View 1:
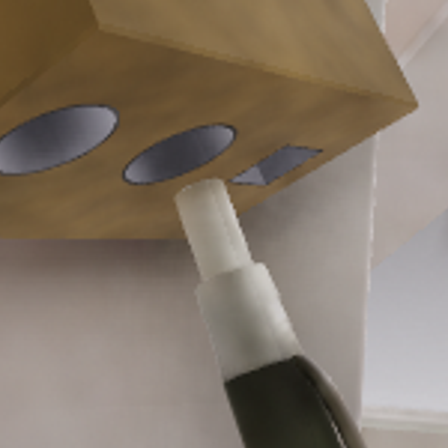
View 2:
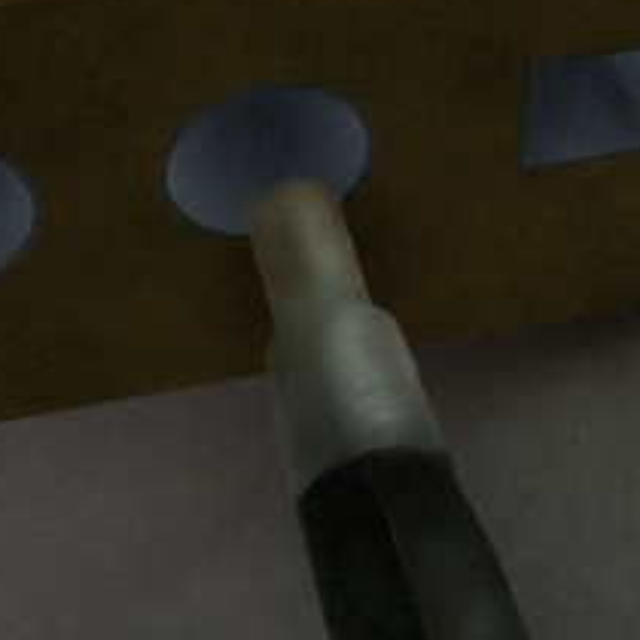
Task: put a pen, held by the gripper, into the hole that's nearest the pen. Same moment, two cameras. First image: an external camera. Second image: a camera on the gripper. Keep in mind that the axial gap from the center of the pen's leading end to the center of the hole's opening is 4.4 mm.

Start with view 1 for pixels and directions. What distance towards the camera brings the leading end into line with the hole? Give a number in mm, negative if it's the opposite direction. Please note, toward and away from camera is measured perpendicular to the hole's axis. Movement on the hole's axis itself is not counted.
0
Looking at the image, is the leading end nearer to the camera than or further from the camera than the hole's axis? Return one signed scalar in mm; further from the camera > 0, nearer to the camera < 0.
0
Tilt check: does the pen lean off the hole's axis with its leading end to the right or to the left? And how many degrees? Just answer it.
3° right
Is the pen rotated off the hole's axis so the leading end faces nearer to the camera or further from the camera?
nearer
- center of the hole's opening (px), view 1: (179, 155)
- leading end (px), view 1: (197, 187)
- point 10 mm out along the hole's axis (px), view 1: (211, 230)
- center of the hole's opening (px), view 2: (268, 163)
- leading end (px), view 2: (290, 207)
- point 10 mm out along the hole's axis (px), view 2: (300, 272)
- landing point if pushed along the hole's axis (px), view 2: (276, 160)
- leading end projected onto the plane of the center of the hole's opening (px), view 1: (183, 155)
